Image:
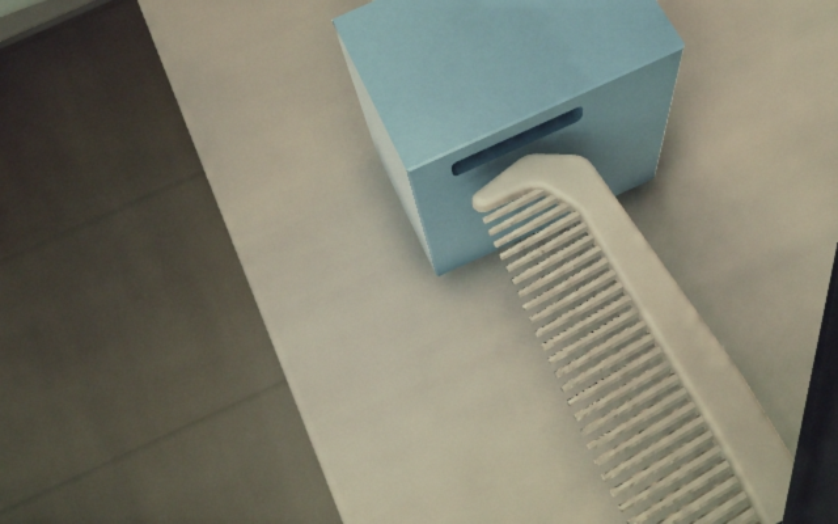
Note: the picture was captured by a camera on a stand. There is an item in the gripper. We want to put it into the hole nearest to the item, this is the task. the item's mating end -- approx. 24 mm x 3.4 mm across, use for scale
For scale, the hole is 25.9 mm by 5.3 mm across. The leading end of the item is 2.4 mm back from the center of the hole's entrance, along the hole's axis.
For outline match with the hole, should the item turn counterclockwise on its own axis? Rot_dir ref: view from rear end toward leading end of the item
yes

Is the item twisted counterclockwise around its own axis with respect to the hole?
no

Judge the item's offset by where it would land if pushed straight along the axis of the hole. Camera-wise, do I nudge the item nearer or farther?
nearer

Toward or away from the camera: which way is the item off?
Away from the camera

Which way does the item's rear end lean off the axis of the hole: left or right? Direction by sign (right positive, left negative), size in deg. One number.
-0.4

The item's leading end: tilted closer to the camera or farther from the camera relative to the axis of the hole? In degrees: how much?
farther, 5.2°

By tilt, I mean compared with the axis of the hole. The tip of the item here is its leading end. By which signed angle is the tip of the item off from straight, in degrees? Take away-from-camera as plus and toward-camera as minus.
+5.2°

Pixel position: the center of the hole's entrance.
(517, 141)

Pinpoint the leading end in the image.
(523, 159)

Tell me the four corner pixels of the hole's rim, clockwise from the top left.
(450, 164), (583, 104), (582, 119), (453, 177)

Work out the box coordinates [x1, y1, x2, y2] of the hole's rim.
[450, 104, 583, 177]

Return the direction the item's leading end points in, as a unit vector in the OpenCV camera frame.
[-0.37, -0.81, 0.46]

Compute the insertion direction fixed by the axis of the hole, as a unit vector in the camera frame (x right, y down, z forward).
[-0.40, -0.84, 0.38]

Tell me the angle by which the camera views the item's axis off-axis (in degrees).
60.2°

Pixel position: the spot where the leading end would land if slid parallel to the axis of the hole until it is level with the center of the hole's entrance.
(517, 148)

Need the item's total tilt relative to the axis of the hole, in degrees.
5.2°
